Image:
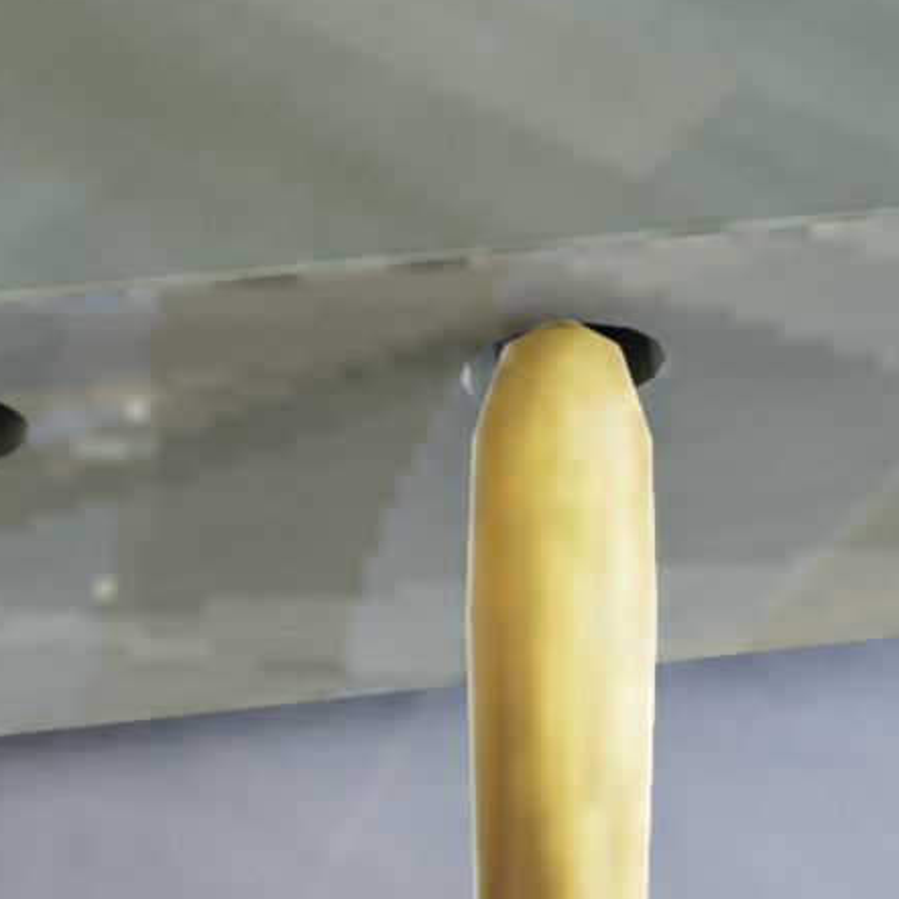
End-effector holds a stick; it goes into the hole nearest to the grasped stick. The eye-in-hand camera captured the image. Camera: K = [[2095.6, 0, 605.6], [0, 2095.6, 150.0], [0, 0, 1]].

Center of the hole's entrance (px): (563, 368)
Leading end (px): (562, 328)
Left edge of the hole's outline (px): (459, 381)
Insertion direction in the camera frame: [-0.12, -0.86, 0.49]
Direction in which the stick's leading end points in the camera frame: [-0.01, -0.86, 0.50]
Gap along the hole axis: 1.2 mm
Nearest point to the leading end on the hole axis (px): (564, 381)
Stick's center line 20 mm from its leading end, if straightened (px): (592, 585)
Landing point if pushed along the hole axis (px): (560, 314)

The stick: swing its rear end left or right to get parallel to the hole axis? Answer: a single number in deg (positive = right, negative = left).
+6

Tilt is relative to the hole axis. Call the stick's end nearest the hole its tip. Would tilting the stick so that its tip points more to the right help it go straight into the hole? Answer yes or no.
no

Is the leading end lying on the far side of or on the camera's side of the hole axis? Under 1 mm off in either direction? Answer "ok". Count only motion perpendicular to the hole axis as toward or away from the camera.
Camera's side

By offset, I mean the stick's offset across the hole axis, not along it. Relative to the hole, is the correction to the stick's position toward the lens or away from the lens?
Away from the lens

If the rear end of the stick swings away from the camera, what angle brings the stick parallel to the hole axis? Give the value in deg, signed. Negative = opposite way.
+1

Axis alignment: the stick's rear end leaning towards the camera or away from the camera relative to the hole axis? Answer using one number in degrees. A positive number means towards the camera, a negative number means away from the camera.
+1
